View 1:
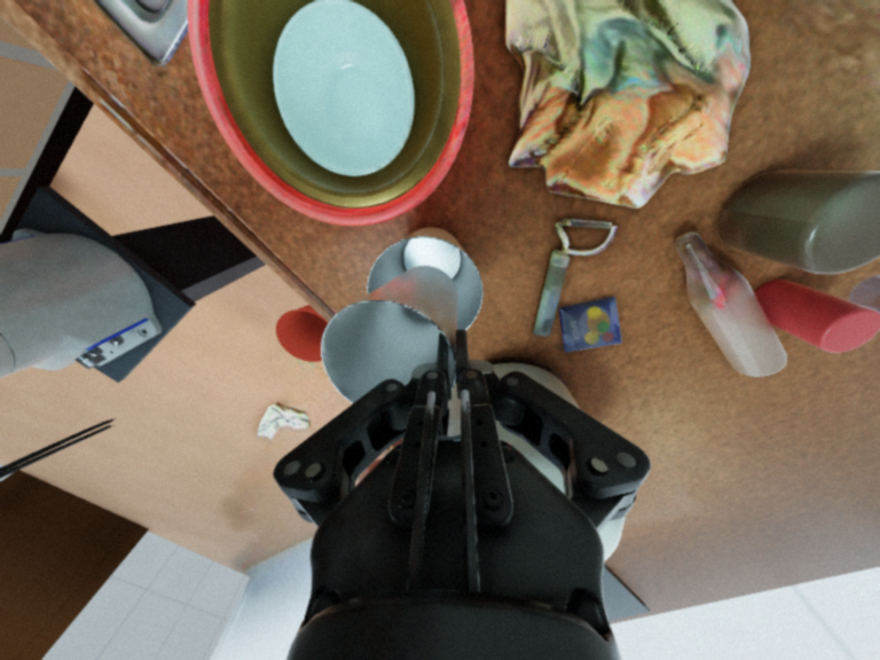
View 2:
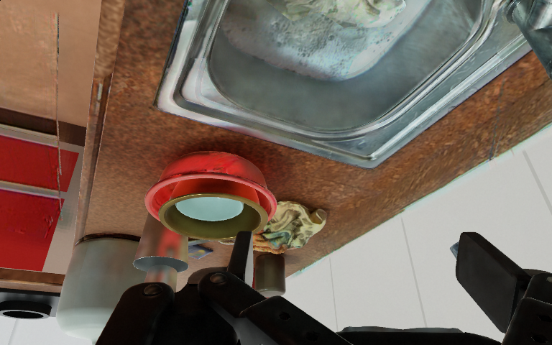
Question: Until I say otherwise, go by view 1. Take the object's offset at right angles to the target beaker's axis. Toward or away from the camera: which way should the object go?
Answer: Away from the camera
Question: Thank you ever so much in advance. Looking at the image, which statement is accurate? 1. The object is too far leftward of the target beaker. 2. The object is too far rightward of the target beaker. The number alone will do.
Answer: 2
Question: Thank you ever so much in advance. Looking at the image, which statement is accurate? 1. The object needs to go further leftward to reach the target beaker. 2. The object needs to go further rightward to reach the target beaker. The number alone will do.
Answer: 1
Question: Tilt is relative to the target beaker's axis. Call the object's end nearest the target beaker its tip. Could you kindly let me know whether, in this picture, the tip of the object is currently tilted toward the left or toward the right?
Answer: The tip is tilted toward the right.
